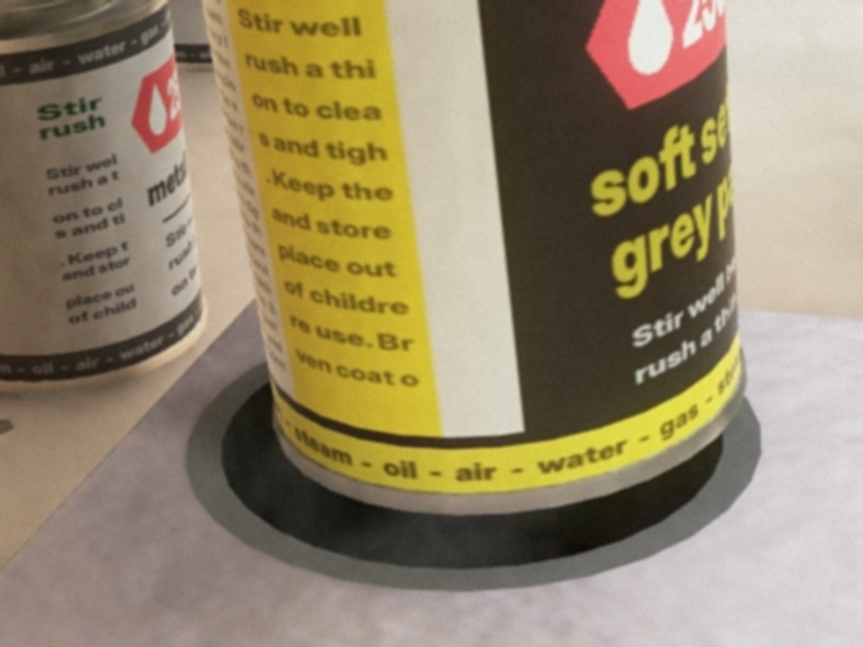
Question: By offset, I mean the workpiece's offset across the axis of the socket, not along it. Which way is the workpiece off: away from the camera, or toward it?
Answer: toward

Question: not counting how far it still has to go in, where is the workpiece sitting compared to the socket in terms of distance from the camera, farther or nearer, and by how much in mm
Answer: nearer, 3 mm

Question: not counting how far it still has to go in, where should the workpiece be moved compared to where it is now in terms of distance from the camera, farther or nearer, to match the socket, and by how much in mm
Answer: farther, 3 mm

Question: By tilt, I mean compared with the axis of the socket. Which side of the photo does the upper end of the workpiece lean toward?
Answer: The left.

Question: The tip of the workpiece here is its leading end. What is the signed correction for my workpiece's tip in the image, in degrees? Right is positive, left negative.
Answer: -4°

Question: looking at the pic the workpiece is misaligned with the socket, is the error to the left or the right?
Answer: to the right

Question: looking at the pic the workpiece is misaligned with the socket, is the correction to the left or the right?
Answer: to the left

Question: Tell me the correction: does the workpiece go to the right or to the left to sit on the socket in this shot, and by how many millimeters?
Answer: To the left, 6 millimeters
